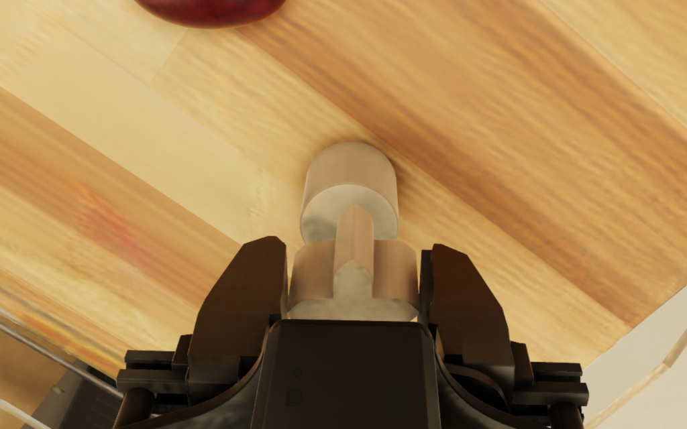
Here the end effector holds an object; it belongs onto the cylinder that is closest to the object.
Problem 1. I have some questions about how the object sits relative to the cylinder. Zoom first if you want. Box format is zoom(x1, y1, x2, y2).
zoom(240, 100, 470, 330)
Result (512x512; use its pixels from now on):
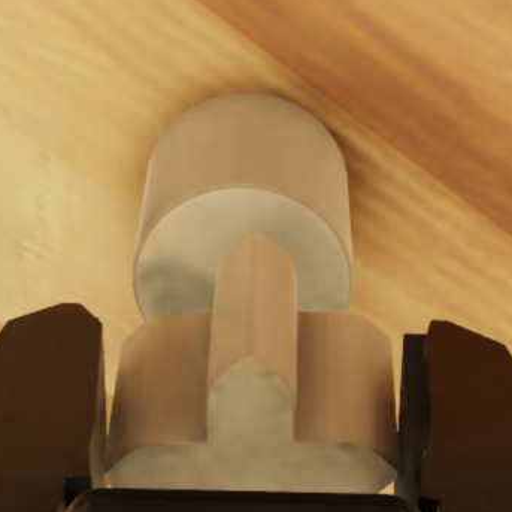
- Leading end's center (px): x=255, y=343
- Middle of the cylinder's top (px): x=242, y=284
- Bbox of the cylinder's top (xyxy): [131, 184, 353, 378]
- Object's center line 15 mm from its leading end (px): x=252, y=421
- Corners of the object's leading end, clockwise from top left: x=115, y=345, x=256, y=225, x=397, y=341, x=255, y=451
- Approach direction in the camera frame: [0.03, -0.48, 0.88]
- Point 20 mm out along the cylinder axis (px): x=238, y=366
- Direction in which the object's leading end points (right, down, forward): [0.04, -0.57, 0.82]
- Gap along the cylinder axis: 13.6 mm
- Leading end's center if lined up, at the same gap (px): x=239, y=338
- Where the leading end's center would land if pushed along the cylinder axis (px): x=257, y=288
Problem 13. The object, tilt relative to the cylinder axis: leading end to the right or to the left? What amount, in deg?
0°
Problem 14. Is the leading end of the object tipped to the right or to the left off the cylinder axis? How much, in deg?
0°
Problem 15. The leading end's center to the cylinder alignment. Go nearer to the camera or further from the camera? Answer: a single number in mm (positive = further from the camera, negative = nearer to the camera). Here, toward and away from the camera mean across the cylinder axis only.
-0.6
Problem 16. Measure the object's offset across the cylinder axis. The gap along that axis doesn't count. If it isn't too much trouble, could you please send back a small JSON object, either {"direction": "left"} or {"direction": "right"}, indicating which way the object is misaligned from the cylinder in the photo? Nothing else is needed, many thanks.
{"direction": "right"}
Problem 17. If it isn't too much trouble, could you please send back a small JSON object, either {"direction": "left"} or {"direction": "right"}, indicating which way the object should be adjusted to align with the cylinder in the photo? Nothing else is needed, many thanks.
{"direction": "left"}
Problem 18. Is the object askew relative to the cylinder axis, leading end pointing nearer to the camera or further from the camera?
Nearer
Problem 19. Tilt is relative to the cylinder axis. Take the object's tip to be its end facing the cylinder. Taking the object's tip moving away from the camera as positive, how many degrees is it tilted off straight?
-6°
